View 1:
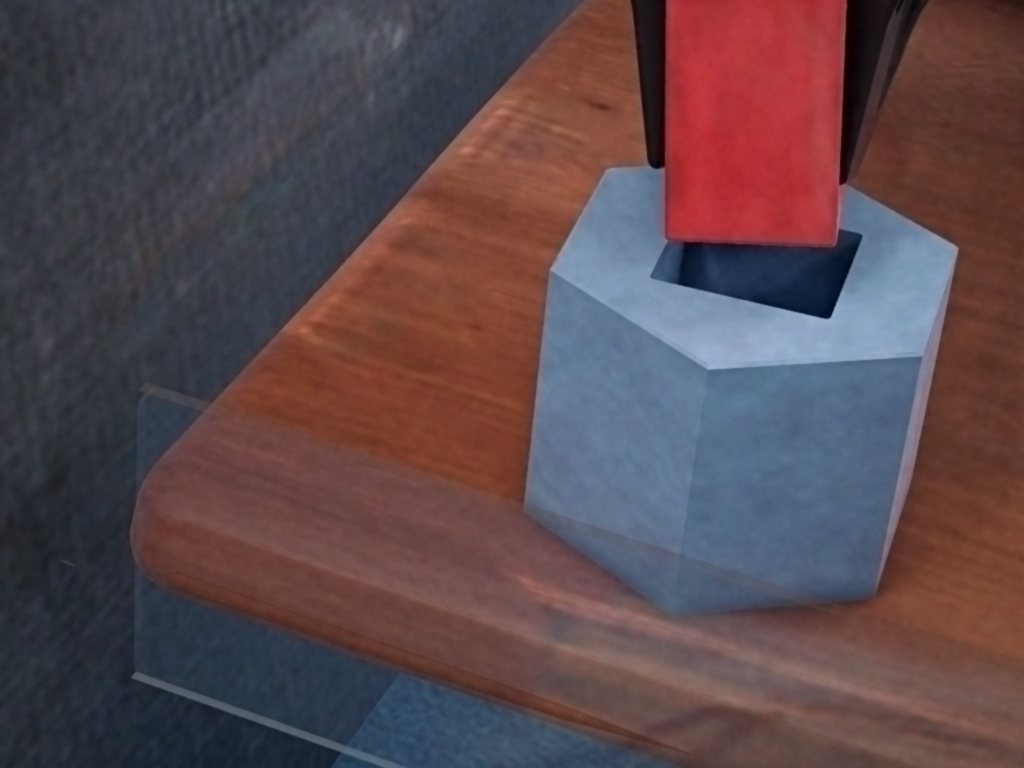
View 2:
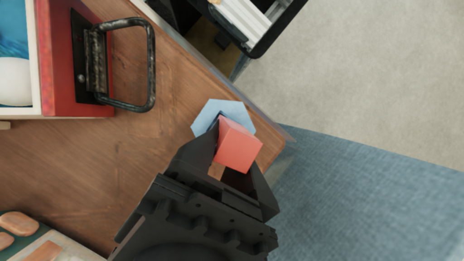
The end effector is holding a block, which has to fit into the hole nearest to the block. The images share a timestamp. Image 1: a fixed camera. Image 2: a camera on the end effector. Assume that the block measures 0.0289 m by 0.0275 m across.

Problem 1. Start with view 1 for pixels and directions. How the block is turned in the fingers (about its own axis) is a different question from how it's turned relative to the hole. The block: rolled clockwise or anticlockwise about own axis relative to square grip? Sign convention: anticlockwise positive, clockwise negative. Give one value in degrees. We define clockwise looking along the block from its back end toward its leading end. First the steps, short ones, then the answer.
Across its leading end, its midline runs from (672, 212) to (840, 219)
Square in the fingers, that would run from (673, 208) to (838, 223)
So it's rolled about 8° anticlockwise
Final answer: 8

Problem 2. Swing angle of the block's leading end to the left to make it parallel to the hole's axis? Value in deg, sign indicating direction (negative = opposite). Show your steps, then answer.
Leading end at (755, 215)
30 mm back along its center line: (759, 49)
If it were straight, that would be at (779, 61)
The difference has a component of 22.5 px to the left
At about 6.0 px/mm, that's 22.5 / 6.0 = 3.8 mm
Its back end leans asin(3.8 / 30) = 7° that way, so its leading end points to the right
Final answer: 7

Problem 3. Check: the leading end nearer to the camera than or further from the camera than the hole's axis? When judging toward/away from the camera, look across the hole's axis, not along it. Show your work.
Leading end at (755, 215), hole at (758, 255)
Gap along the axis ≈ 6.9 mm
Pushed straight in, it lands at (750, 250)
Its miss has a component of 4.5 px further from the camera
Scale that way ≈ 2.97 px/mm
Offset = 4.5 / 2.97 = 1.5 mm
Final answer: further

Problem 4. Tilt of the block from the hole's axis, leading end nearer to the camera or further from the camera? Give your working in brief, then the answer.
If it were straight, the block would be seen about 60° from end-on
It's seen about 69° from end-on
Its back end leans 69 - 60 = 9° further from the camera, so its leading end points nearer to the camera
Final answer: nearer

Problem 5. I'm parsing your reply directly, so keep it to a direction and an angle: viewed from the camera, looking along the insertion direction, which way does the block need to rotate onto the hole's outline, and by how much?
clockwise 8°

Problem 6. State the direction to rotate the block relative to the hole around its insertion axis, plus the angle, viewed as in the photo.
clockwise, 8°
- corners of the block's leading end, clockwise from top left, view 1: (679, 184), (843, 190), (836, 249), (664, 242)
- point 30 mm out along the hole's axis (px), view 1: (782, 103)
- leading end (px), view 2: (225, 131)
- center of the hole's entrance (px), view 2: (224, 129)
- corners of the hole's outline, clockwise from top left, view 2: (220, 109), (243, 125), (228, 147), (204, 132)
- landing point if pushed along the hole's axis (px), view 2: (225, 130)
